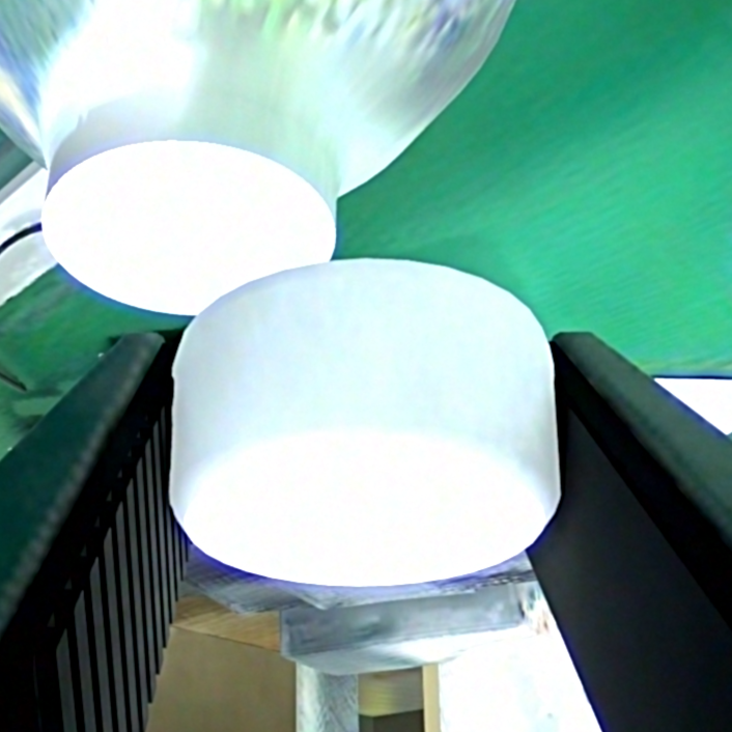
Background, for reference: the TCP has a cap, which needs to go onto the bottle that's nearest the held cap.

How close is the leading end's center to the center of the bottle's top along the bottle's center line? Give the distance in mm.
15.4 mm

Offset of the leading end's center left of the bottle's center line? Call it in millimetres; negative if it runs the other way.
-17.1

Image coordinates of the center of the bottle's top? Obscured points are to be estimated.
(189, 239)

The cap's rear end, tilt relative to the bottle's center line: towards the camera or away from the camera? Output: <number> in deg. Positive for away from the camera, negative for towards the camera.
-1.7

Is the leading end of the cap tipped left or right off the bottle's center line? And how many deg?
0.6° right

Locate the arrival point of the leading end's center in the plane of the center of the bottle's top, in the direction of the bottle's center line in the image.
(356, 233)

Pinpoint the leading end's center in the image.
(359, 366)

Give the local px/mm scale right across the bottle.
9.7

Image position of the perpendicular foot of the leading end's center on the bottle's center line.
(183, 370)

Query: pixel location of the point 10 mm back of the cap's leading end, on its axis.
(361, 460)

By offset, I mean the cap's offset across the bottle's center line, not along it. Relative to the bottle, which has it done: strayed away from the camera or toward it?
toward

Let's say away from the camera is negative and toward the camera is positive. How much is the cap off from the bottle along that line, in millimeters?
+1.4 mm
